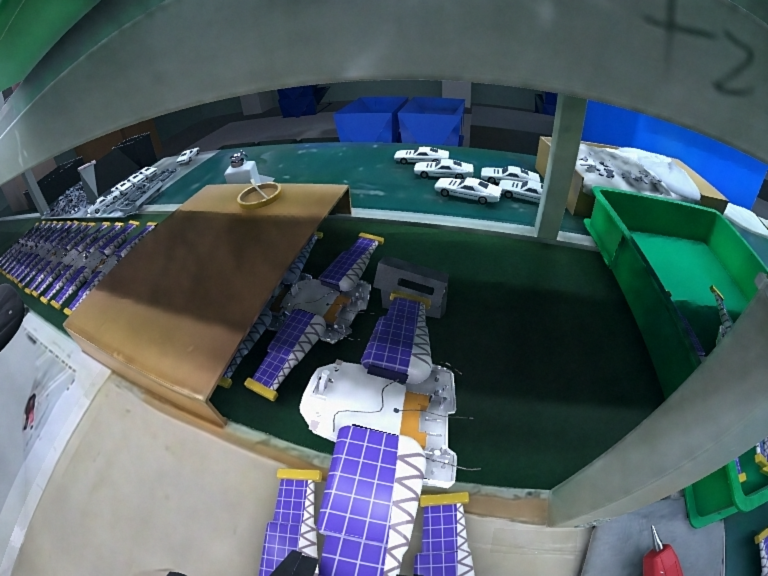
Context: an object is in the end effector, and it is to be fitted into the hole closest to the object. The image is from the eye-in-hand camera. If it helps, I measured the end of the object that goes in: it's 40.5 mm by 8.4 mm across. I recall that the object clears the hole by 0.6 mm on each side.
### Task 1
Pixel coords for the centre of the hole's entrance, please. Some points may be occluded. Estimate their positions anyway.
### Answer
(415, 286)

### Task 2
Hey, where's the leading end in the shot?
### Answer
(411, 297)

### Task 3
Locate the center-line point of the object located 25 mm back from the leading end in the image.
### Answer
(409, 309)

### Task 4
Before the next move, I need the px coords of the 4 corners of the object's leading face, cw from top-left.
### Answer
(392, 288), (431, 298), (428, 305), (390, 295)

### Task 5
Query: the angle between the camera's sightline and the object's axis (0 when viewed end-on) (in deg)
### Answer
28

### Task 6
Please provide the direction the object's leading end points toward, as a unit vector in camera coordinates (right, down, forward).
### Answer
[0.14, -0.44, 0.89]

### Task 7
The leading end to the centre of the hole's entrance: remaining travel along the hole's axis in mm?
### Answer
Unclear at this size: probably 24 to 62 mm. A closer look would help.

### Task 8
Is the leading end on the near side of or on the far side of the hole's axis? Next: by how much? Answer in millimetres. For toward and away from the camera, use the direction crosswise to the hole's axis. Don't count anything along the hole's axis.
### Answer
1.6 mm to the near side

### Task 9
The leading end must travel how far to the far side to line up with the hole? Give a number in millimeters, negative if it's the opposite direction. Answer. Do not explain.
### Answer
1.6

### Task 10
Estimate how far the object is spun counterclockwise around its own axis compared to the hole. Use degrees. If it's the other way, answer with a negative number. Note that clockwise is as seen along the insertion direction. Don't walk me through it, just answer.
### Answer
-1

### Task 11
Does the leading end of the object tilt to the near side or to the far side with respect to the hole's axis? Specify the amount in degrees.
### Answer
2 degrees to the near side

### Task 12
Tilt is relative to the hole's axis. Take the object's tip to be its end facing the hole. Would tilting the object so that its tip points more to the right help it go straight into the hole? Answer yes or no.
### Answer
yes
